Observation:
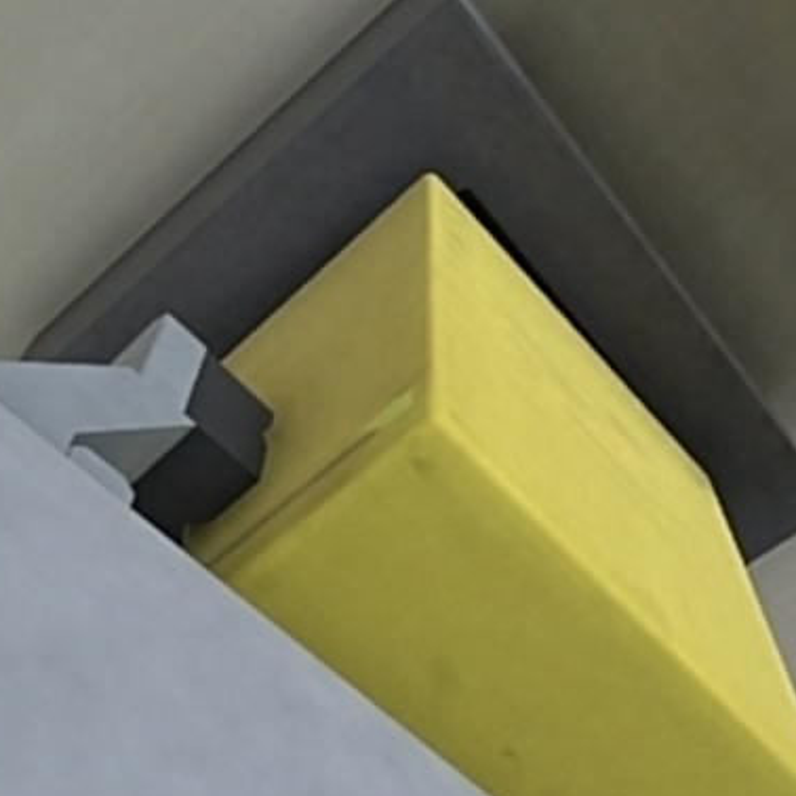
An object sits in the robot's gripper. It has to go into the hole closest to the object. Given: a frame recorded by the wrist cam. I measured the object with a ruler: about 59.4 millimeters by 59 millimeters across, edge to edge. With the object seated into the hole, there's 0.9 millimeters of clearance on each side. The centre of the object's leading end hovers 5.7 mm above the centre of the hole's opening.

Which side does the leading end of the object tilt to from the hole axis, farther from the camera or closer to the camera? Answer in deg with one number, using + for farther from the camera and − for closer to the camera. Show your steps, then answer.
If it were straight, the object would be seen about 29° from end-on
It's seen about 30° from end-on
Its back end leans 30 - 29 = 1° farther from the camera, so its leading end points closer to the camera
Final answer: -1
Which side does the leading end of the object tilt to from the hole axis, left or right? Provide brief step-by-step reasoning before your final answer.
Leading end at (414, 466)
50 mm back along its center line: (411, 708)
If it were straight, that would be at (426, 698)
The difference has a component of 15.8 px left
At about 9.59 px/mm, that's 15.8 / 9.59 = 1.6 mm
Its back end leans asin(1.6 / 50) = 2° that way, so its leading end points right
Final answer: Right
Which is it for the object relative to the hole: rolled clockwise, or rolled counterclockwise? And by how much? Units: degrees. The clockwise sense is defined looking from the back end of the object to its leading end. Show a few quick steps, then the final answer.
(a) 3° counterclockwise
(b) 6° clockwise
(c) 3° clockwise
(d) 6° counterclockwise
Across its leading end, its midline runs from (269, 581) to (581, 334)
Matched to the hole, that would run from (263, 575) to (587, 341)
So it's rolled about 3° counterclockwise
Final answer: a
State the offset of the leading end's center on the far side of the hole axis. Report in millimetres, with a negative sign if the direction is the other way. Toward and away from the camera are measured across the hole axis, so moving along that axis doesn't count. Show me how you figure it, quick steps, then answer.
Leading end at (414, 466), hole at (433, 478)
Gap along the axis ≈ 5.7 mm
Pushed straight in, it lands at (413, 447)
Its miss has a component of 32.1 px closer to the camera
Scale that way ≈ 5.99 px/mm
Offset = 32.1 / 5.99 = 5.4 mm
Final answer: -5.4
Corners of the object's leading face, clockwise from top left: (117, 455), (430, 167), (709, 477), (402, 690)
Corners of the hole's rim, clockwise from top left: (138, 460), (466, 184), (719, 495), (408, 702)
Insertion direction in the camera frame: [-0.02, -0.53, 0.85]
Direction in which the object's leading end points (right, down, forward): [0.01, -0.56, 0.83]
